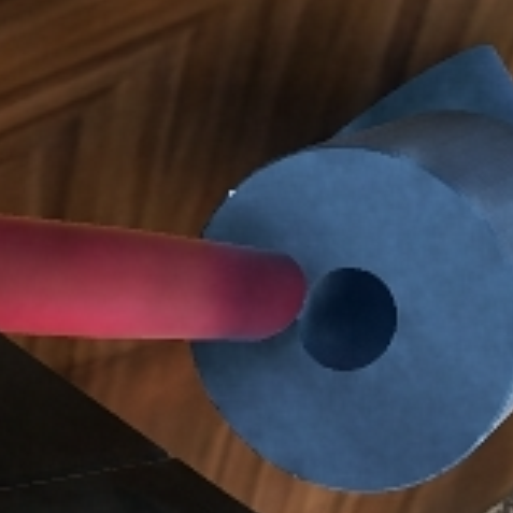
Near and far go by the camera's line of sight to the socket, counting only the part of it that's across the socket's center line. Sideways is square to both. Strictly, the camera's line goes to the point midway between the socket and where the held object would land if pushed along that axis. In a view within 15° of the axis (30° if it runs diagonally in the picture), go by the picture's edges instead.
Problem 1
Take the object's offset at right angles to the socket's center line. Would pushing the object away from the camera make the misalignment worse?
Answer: Yes
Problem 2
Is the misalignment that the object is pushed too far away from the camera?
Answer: Yes
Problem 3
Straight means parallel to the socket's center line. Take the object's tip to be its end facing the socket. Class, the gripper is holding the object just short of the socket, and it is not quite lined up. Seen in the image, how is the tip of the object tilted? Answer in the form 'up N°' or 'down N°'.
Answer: down 16°
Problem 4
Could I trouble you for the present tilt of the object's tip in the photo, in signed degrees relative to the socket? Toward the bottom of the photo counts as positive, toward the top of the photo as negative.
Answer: +16°
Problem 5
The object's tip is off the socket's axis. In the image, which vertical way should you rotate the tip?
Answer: Up
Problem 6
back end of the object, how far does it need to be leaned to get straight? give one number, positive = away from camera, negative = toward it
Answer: -6°
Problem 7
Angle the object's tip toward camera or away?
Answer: away
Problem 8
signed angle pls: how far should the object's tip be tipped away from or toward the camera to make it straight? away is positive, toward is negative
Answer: +6°
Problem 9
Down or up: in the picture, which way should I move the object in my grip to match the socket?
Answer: down
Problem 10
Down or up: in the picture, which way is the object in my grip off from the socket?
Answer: up
